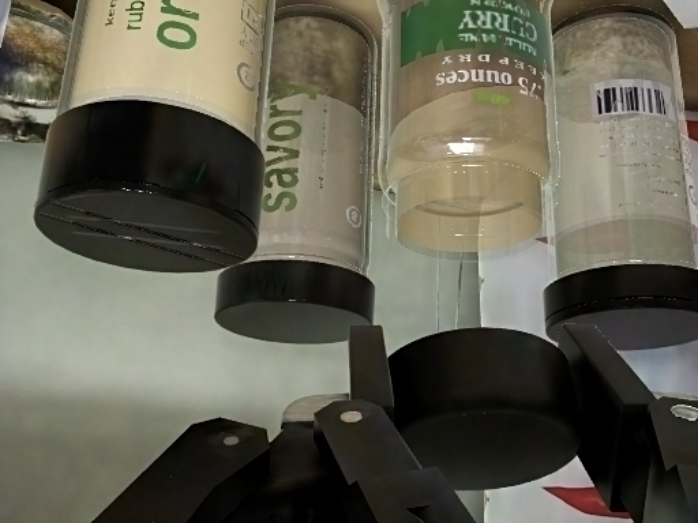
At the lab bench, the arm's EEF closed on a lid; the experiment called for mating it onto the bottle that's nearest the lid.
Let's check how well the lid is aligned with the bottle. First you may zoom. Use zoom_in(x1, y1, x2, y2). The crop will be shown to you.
zoom_in(280, 130, 650, 500)
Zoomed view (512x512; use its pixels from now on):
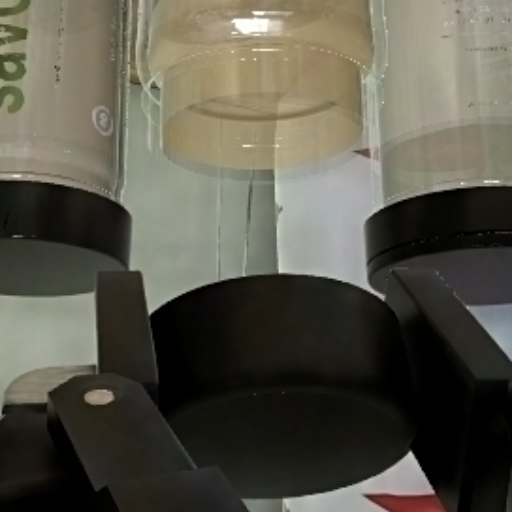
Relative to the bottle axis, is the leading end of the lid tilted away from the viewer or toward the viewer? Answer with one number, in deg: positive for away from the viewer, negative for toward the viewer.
17
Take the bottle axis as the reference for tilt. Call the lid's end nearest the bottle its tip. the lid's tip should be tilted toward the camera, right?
yes
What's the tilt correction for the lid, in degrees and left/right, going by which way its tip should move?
5° right
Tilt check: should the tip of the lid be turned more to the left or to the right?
right
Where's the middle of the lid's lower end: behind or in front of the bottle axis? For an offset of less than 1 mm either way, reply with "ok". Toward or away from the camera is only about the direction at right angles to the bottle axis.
ok
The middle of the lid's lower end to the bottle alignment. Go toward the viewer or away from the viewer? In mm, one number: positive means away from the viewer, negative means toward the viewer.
0.2
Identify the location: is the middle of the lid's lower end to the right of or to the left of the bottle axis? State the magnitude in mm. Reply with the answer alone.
0.0 mm
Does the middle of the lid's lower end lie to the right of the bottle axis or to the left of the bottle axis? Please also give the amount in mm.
0.0 mm
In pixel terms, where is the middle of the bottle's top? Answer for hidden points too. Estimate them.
(261, 145)
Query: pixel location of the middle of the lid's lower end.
(264, 345)
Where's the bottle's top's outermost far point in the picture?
(262, 185)
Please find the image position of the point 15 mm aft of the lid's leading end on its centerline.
(274, 436)
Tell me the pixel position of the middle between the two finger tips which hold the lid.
(258, 324)
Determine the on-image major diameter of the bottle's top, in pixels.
231 px
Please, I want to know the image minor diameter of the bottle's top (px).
87 px
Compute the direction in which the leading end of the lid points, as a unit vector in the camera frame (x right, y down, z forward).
[0.00, -0.79, 0.62]
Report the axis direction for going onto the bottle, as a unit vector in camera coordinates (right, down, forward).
[0.04, -0.94, 0.35]
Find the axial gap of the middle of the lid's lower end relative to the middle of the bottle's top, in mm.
33.1 mm
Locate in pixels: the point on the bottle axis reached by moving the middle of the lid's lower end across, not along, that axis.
(264, 345)
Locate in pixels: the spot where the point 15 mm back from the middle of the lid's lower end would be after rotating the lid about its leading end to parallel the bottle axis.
(266, 445)
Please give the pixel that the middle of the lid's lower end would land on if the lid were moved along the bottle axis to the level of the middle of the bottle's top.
(261, 144)
